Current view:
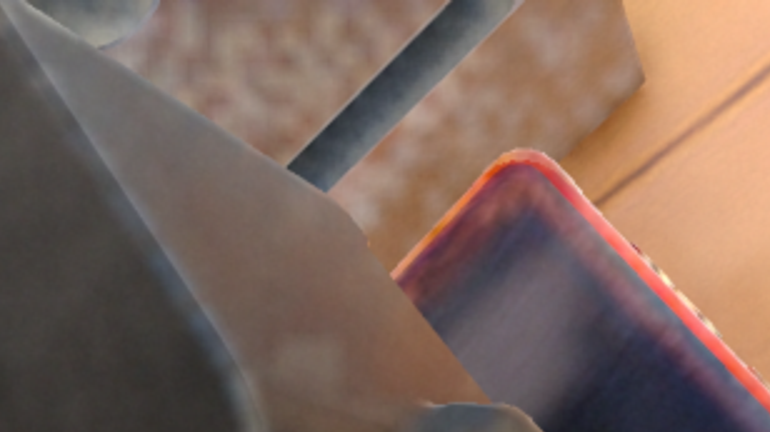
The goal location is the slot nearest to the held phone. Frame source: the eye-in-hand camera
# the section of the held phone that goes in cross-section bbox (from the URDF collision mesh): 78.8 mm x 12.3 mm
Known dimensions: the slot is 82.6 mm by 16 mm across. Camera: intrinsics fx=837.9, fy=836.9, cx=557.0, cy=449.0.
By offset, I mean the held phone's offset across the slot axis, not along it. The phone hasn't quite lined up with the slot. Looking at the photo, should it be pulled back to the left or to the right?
It should be pulled back to the right.

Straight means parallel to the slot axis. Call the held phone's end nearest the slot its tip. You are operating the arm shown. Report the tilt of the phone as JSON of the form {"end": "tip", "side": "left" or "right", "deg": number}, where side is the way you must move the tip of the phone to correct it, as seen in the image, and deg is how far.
{"end": "tip", "side": "right", "deg": 3}

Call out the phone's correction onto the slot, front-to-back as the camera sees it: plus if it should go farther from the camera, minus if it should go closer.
-16.0 mm

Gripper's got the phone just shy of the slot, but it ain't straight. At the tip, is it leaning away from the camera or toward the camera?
Away

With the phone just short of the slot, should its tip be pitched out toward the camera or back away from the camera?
Out toward the camera
